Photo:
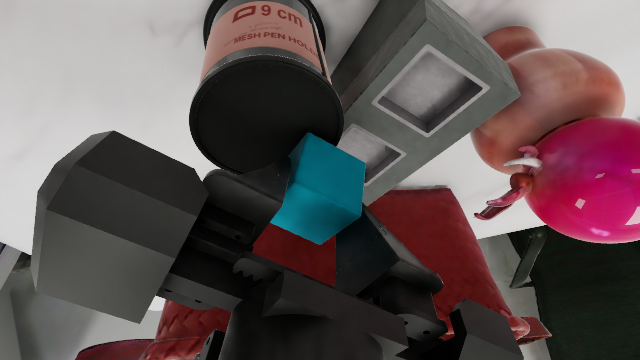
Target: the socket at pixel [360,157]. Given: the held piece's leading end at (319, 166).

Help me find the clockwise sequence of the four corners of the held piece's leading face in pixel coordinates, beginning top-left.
(309, 128), (366, 162), (328, 196), (277, 168)
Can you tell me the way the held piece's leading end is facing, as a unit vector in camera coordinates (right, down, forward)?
[0.18, -0.73, 0.66]
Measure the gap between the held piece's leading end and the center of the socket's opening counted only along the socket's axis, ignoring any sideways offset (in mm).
38.1
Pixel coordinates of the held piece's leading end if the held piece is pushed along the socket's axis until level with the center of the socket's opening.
(329, 128)
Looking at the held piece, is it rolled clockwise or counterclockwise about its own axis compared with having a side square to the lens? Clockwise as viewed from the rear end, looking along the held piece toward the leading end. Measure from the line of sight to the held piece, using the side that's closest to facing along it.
clockwise
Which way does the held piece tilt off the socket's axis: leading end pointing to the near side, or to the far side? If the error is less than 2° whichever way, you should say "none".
none
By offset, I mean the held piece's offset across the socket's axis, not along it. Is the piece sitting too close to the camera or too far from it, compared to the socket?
Too close
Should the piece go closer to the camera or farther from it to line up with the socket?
Farther
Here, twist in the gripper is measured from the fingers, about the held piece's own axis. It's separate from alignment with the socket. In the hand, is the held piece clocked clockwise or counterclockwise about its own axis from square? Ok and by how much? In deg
0°
